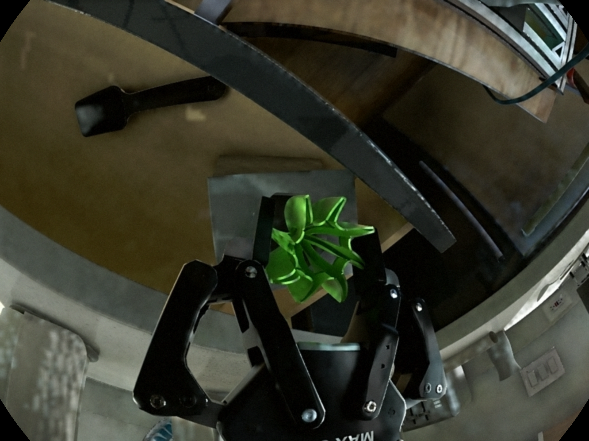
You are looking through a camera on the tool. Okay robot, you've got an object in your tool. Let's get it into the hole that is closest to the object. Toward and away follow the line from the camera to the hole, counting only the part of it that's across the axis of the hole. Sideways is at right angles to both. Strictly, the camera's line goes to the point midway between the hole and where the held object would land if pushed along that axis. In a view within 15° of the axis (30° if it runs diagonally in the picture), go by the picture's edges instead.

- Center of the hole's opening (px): [290, 233]
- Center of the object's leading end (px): [295, 236]
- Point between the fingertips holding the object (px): [316, 216]
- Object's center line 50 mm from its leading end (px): [326, 254]
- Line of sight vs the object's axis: 20.5 degrees
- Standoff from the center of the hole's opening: 5 mm
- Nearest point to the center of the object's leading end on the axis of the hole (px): [292, 234]
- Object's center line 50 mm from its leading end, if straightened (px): [328, 247]
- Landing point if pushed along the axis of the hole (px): [293, 235]

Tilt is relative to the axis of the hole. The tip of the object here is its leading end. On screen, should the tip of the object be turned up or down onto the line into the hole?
down

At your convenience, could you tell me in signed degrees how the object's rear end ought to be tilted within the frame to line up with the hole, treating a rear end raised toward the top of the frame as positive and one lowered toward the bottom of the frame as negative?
+3.6°

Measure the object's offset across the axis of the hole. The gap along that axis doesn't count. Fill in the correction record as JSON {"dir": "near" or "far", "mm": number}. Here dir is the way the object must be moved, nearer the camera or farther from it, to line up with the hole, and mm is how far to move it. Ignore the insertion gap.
{"dir": "near", "mm": 2}

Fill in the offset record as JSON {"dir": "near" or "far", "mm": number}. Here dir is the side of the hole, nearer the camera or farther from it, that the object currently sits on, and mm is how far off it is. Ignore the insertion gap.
{"dir": "far", "mm": 2}

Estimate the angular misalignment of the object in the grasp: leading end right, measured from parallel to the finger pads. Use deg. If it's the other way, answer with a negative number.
-2.7
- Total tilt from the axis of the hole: 3.7 degrees
